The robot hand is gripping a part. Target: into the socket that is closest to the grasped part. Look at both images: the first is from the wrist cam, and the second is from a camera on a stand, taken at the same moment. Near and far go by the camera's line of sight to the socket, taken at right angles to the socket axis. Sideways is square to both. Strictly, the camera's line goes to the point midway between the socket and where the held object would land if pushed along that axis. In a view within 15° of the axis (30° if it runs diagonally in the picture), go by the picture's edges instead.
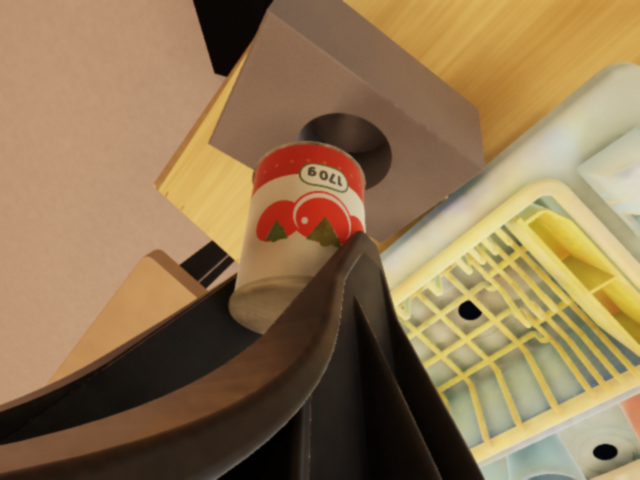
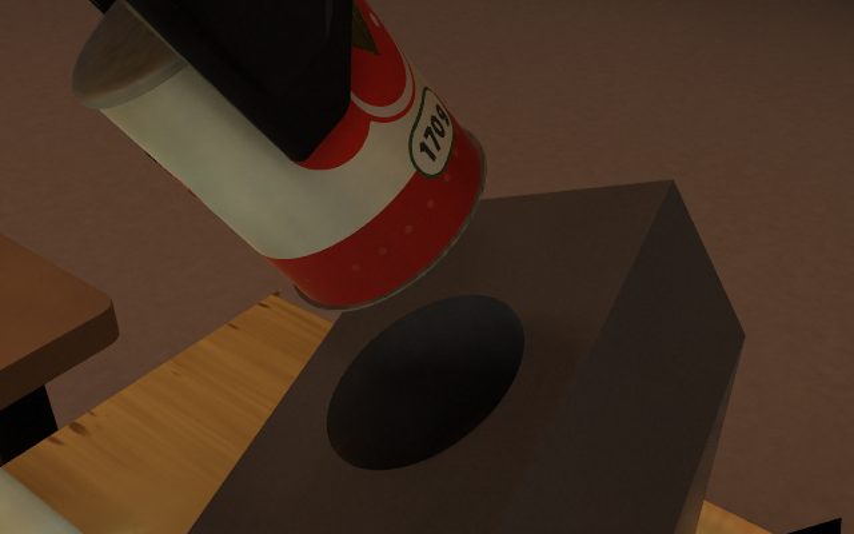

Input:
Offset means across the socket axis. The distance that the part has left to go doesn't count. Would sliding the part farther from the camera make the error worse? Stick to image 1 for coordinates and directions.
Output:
No

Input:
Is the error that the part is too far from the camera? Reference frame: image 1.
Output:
No

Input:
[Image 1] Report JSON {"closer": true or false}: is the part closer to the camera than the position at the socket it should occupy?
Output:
{"closer": true}

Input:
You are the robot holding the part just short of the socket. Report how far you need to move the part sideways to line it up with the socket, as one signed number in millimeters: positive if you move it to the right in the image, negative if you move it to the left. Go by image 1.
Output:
+10.9 mm

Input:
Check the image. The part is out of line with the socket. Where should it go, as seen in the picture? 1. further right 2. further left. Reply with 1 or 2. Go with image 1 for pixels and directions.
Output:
1

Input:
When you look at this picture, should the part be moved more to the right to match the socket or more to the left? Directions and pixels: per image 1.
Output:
right

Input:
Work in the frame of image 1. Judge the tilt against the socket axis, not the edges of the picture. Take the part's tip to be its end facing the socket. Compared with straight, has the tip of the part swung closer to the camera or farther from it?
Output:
closer

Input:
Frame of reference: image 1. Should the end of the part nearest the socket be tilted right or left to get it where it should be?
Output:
right

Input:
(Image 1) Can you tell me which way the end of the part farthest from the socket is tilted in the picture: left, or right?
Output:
Right

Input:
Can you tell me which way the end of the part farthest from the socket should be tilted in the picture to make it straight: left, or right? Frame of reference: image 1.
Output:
Left
